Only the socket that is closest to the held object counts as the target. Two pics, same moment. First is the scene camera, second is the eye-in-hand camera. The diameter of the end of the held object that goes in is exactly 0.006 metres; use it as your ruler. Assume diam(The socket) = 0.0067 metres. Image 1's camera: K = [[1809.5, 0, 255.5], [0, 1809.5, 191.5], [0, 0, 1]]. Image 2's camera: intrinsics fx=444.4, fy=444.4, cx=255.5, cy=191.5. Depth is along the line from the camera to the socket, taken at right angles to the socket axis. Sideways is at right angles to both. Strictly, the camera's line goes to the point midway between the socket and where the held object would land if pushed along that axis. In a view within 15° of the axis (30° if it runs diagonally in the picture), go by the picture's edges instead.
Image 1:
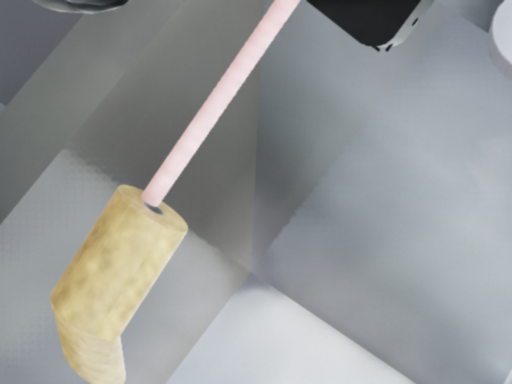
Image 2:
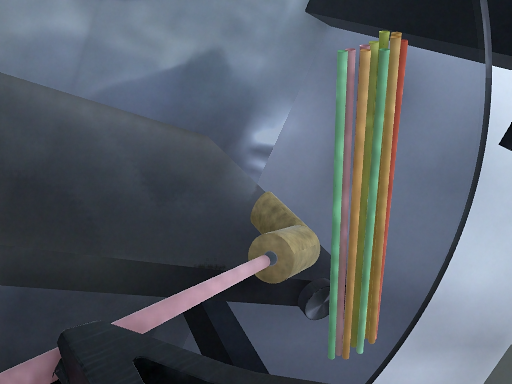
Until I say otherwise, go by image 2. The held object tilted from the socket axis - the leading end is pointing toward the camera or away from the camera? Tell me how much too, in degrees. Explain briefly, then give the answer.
Leading end at (264, 261)
50 mm back along its center line: (219, 283)
If it were straight, that would be at (208, 283)
The difference has a component of 10.3 px toward the camera
At about 2.24 px/mm, that's 10.3 / 2.24 = 4.6 mm
Its back end leans asin(4.6 / 50) = 5° that way, so its leading end points away from the camera
Final answer: 5° away

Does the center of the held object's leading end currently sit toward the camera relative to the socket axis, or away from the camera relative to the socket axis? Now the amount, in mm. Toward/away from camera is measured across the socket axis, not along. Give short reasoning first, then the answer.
Image 2: leading end at (264, 261), socket at (270, 258)
Image 1: leading end at (149, 200), socket at (153, 208)
Let g be the gap along the axis, d the offset away from image 2's camera, and s the offset downward in image 2
s ≈ 0.3 mm
In image 2 it looks 3.2 mm out along the axis: 0.44 g + 0.9 d = 3.2
In image 1 it looks 1.3 mm out along the axis: 0.96 g + 0.21 d - 0.16 s = 1.3
Solving: g = 0.7 mm, d = 3.2 mm
Final answer: 3.2 mm away
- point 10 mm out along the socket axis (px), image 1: (171, 180)
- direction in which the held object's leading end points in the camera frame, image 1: [-0.55, 0.77, 0.31]
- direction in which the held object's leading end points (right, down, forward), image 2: [0.35, -0.02, 0.94]
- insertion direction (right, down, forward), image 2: [0.44, -0.03, 0.90]
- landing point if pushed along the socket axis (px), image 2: (264, 261)
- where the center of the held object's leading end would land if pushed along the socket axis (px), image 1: (148, 202)
